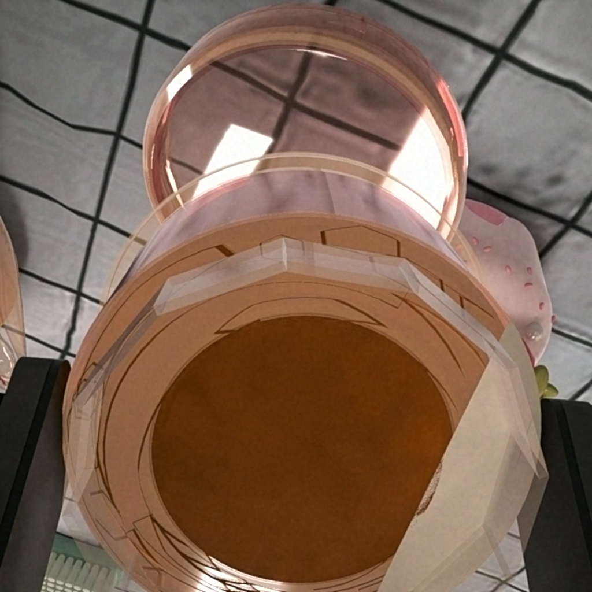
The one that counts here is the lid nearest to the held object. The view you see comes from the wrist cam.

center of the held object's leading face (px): [296, 343]
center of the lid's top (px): [296, 194]
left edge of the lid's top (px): [140, 147]
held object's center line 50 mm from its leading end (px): [303, 463]
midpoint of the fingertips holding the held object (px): [304, 395]
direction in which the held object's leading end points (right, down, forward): [-0.02, -0.30, 0.95]
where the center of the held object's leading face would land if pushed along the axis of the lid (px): [315, 270]

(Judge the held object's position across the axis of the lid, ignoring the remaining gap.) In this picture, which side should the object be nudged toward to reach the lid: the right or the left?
It should be nudged toward the left.

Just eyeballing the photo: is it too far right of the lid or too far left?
It's too far right.

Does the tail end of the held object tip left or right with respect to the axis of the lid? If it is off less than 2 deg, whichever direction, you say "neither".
right

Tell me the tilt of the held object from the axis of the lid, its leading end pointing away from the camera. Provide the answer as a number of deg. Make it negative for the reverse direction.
24

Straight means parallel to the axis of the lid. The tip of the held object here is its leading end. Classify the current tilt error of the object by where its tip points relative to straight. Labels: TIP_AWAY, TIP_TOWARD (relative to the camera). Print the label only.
TIP_AWAY

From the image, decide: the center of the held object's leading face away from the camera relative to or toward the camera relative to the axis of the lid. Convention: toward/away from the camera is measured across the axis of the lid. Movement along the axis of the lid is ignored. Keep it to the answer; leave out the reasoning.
away
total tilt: 25 deg
